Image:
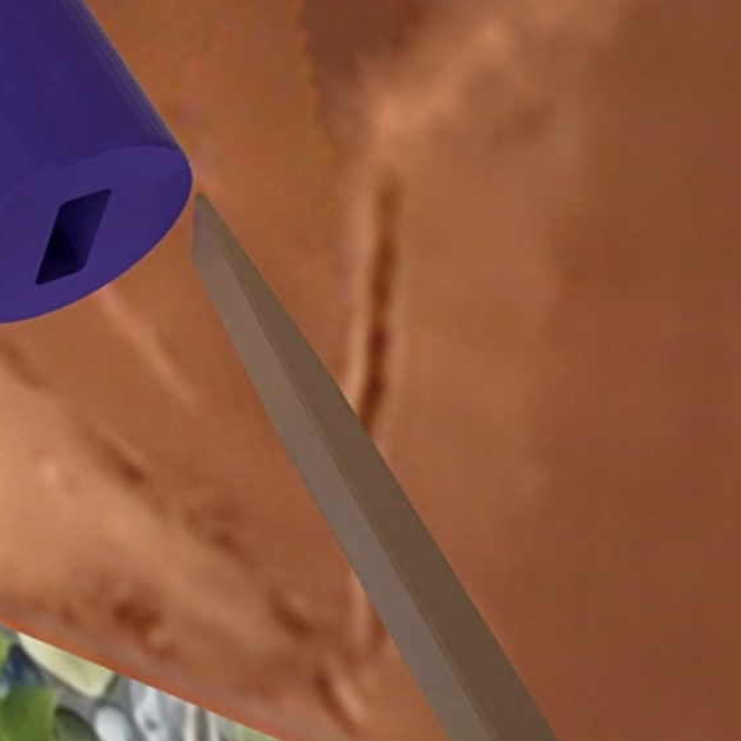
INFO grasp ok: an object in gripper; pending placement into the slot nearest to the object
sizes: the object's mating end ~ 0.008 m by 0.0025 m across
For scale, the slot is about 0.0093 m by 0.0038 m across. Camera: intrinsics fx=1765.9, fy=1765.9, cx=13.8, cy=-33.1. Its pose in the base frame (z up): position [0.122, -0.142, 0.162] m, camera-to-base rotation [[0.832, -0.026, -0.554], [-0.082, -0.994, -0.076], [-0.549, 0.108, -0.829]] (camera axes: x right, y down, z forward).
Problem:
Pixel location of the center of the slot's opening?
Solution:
(72, 237)
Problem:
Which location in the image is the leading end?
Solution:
(197, 227)
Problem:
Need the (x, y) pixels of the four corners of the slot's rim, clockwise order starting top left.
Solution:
(61, 203), (113, 186), (83, 270), (33, 287)
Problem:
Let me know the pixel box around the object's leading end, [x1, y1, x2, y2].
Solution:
[189, 189, 205, 263]
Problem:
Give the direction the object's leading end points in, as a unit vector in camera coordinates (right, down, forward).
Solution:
[-0.39, -0.67, 0.63]
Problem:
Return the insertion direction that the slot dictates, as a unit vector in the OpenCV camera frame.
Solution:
[-0.45, -0.69, 0.57]
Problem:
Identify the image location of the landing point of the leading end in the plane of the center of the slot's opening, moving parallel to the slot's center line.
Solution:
(177, 196)
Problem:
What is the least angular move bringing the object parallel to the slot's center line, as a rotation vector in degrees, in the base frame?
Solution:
[4, 3, -1]
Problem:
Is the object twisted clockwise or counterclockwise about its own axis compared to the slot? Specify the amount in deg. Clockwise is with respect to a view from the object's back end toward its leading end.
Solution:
13° counterclockwise
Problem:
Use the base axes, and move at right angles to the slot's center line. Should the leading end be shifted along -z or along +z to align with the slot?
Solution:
+z
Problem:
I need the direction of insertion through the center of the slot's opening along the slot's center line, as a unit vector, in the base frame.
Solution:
[-0.67, 0.68, -0.30]
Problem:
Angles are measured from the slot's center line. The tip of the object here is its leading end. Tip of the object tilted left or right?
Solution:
Right
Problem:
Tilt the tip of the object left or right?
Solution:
Left
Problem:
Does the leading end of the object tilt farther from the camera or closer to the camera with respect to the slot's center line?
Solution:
Farther
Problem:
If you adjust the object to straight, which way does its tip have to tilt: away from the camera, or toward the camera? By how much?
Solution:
Toward the camera, 4 degrees
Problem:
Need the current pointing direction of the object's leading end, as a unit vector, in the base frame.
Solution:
[-0.65, 0.65, -0.38]
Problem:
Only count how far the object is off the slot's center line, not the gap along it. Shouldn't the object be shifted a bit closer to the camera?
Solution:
Yes
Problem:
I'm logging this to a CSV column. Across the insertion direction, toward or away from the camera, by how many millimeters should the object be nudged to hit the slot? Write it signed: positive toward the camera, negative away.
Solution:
3.0
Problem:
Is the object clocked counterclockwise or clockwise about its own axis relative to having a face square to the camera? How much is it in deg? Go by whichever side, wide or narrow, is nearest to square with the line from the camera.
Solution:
18° clockwise
